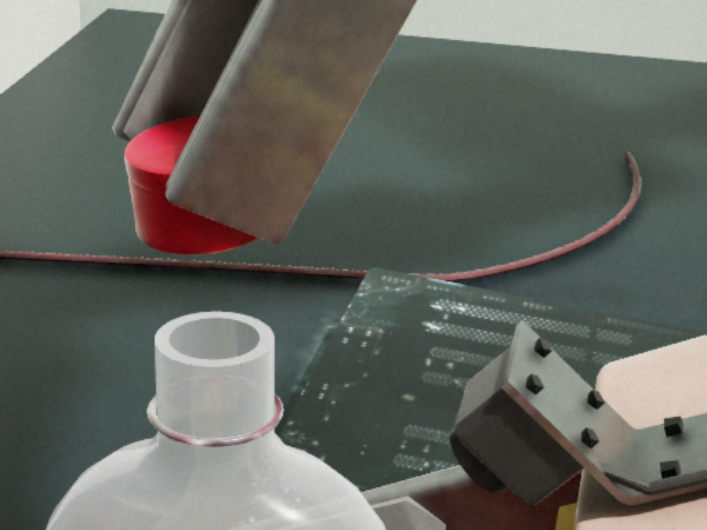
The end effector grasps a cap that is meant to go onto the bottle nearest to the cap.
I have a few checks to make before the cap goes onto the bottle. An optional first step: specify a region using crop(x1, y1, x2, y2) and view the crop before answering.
crop(60, 130, 330, 400)
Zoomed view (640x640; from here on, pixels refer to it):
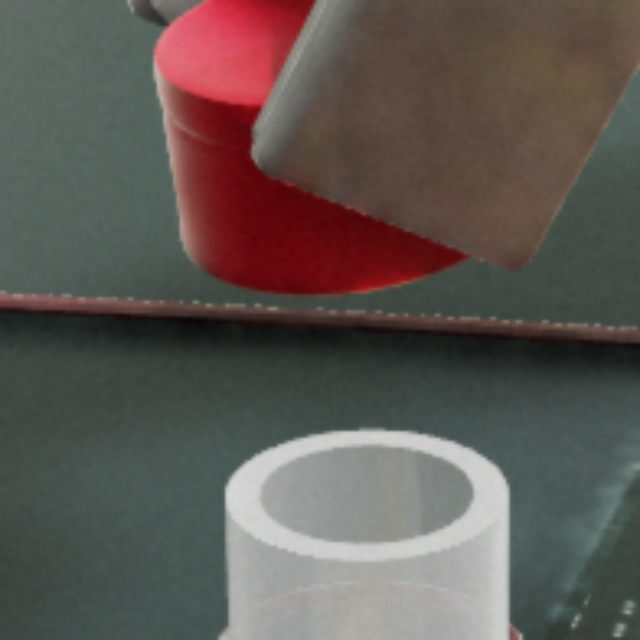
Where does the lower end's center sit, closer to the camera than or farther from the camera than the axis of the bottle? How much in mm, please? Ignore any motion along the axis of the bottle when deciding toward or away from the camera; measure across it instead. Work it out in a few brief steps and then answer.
Lower end at (356, 213), bottle at (367, 493)
Gap along the axis ≈ 24.9 mm
Pushed straight on, it lands at (359, 468)
Its miss has a component of 24.7 px farther from the camera
Scale that way ≈ 5.15 px/mm
Offset = 24.7 / 5.15 = 4.8 mm
So: 4.8 mm farther
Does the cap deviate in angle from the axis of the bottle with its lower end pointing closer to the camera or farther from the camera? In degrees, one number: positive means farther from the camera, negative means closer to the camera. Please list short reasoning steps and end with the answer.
If it were straight, the cap would be seen about 66° from end-on
It's seen about 64° from end-on
Its top leans 66 - 64 = 2° closer to the camera, so its lower end points farther from the camera
So: 2
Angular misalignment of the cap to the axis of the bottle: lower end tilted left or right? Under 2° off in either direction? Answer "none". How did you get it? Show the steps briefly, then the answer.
Lower end at (356, 213)
10 mm back along its center line: (339, 110)
If it were straight, that would be at (354, 107)
The difference has a component of 15.1 px left
At about 11.67 px/mm, that's 15.1 / 11.67 = 1.3 mm
Its top leans asin(1.3 / 10) = 7° that way, so its lower end points right
So: Right
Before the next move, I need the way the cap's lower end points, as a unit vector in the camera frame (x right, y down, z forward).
[0.10, 0.88, 0.46]
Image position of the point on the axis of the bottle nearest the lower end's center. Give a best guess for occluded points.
(363, 236)
